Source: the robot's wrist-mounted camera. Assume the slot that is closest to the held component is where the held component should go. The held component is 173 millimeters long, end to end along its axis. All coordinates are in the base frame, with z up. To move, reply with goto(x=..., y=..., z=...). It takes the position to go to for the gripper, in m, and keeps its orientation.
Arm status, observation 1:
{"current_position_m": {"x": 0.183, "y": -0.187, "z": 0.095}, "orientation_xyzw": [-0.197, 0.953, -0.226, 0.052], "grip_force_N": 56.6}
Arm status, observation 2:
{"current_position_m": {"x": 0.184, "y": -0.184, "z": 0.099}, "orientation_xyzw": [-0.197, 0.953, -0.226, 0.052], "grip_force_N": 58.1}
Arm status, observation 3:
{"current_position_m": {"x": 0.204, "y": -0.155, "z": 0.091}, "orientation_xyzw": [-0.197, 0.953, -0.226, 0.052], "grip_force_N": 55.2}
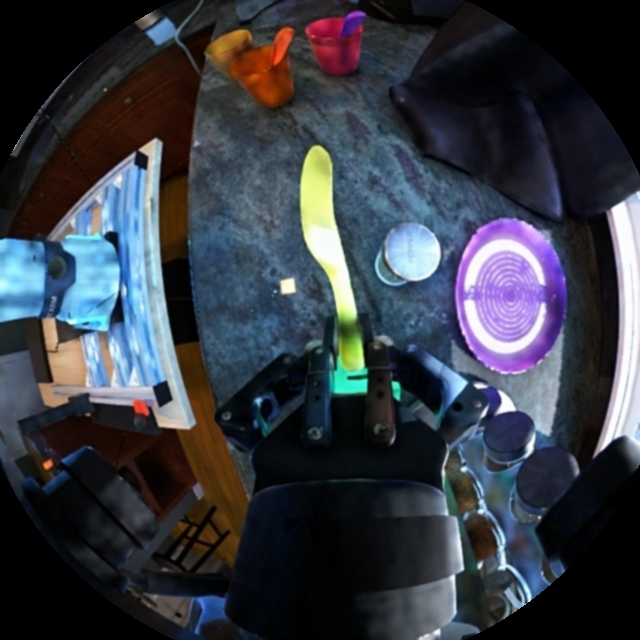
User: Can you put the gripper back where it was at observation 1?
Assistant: goto(x=0.183, y=-0.187, z=0.095)
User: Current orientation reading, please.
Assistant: [-0.197, 0.953, -0.226, 0.052]
